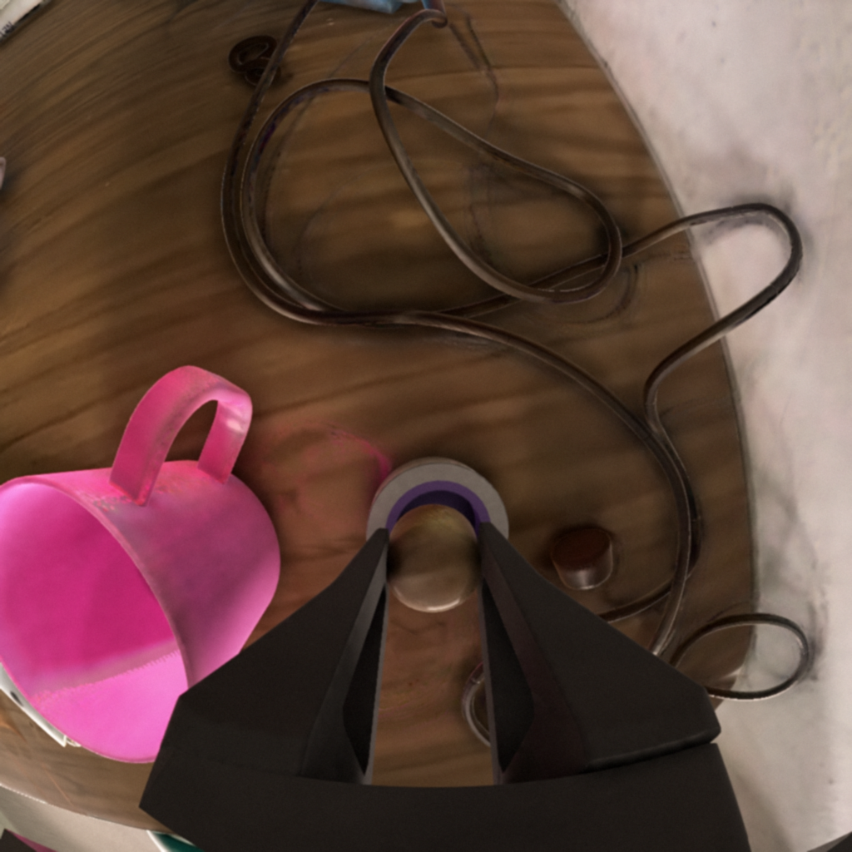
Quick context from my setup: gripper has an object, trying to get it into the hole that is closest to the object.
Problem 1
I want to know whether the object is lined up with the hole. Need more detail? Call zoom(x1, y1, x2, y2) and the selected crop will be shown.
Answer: zoom(320, 410, 550, 640)
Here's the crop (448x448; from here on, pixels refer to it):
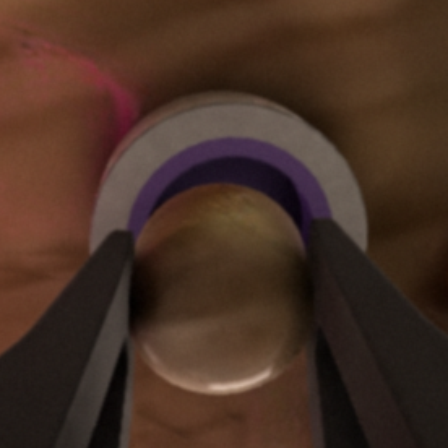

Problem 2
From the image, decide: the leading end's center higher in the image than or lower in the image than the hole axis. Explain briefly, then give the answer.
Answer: Leading end at (218, 264), hole at (230, 241)
Gap along the axis ≈ 24.4 mm
Pushed straight in, it lands at (208, 226)
Its miss has a component of 15.0 px up in the image
Scale that way ≈ 5.32 px/mm
Offset = 15.0 / 5.32 = 2.8 mm
=> Higher

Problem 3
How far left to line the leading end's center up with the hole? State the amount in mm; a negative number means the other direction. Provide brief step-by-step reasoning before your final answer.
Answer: Leading end at (218, 264), hole at (230, 241)
Gap along the axis ≈ 24.4 mm
Pushed straight in, it lands at (208, 226)
Its miss has a component of 21.8 px left
Scale that way ≈ 5.53 px/mm
Offset = 21.8 / 5.53 = 3.9 mm
=> -3.9

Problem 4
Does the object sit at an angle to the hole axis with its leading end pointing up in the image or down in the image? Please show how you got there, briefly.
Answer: Leading end at (218, 264)
20 mm back along its center line: (220, 314)
If it were straight, that would be at (229, 307)
The difference has a component of 6.2 px down in the image
At about 7.18 px/mm, that's 6.2 / 7.18 = 0.9 mm
Its back end leans asin(0.9 / 20) = 3° that way, so its leading end points up in the image
=> Up

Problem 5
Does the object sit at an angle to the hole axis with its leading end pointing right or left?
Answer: Right
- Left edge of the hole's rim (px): (142, 242)
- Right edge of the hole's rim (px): (316, 239)
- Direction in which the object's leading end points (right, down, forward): [0.00, -0.05, 1.00]
